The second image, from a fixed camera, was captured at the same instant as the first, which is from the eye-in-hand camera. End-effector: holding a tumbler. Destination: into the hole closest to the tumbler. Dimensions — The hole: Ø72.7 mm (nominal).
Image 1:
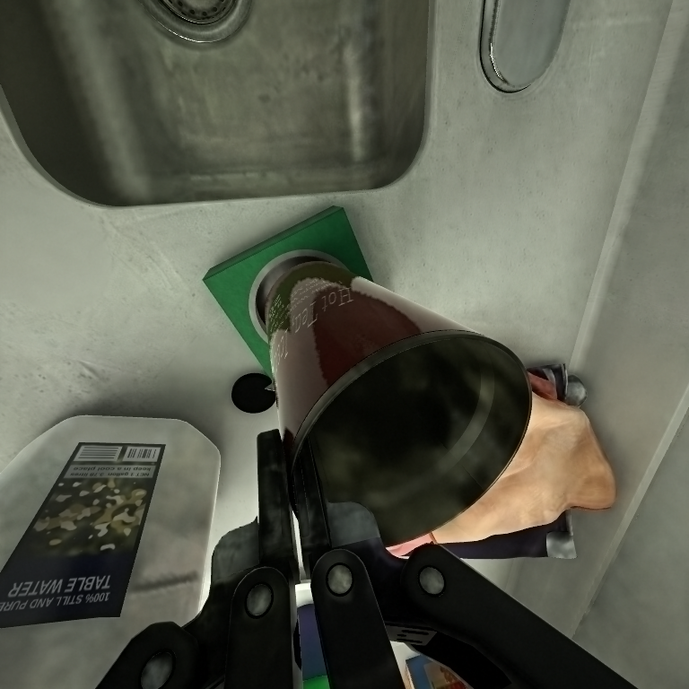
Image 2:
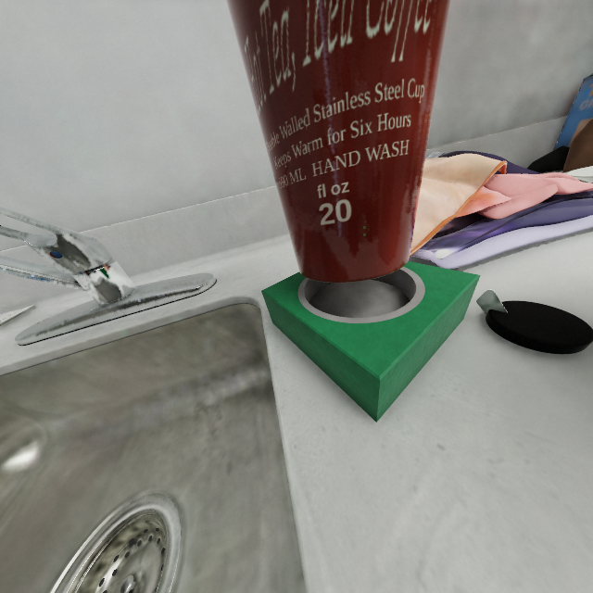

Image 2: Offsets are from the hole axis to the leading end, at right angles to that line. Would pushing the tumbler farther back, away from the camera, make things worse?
Yes
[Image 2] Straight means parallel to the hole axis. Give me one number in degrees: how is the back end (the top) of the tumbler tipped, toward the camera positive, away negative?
-6°
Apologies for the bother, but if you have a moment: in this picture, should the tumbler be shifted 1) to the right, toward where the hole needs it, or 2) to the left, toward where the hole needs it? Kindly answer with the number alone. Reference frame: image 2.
1
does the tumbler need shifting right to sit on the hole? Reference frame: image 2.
yes
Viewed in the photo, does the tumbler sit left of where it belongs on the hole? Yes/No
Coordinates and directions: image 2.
Yes
